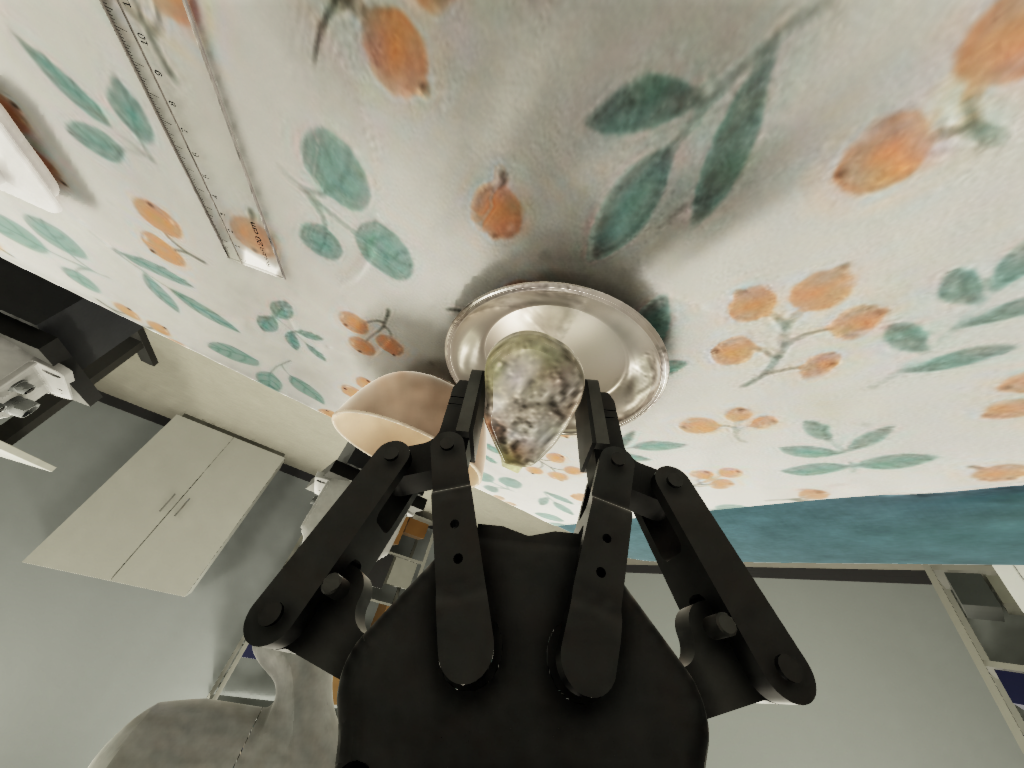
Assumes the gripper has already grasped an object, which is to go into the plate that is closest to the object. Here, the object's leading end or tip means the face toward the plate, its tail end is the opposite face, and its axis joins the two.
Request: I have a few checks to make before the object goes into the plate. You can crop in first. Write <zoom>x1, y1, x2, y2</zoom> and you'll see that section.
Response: <zoom>320, 0, 850, 530</zoom>
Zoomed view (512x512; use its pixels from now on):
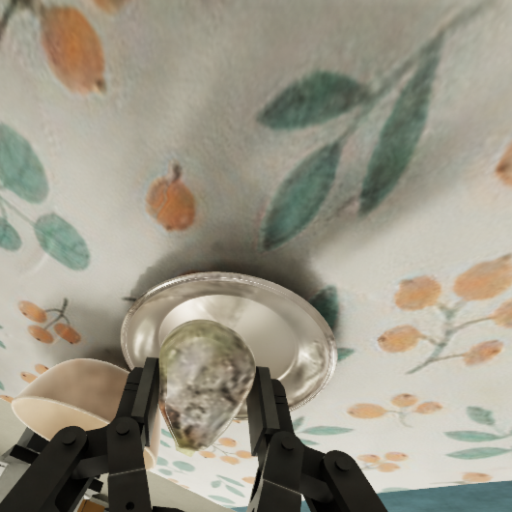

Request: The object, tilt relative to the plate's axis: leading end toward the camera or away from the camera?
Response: Away

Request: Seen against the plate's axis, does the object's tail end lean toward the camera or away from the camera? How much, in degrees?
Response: Toward, 14°

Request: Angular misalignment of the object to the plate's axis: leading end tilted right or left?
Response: Left

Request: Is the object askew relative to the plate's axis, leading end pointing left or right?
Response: Left

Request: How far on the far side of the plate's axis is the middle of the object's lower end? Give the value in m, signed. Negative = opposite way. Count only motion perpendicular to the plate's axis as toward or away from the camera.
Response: -0.0291

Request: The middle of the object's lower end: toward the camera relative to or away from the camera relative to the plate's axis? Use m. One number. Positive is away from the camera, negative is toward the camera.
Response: -0.0291

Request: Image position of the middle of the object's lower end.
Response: [203, 388]

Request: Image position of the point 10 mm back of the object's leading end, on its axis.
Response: [203, 401]

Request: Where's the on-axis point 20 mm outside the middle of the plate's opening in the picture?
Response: [216, 389]

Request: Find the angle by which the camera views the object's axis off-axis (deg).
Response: 41°

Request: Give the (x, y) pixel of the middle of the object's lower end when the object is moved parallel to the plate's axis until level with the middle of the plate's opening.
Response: [215, 333]
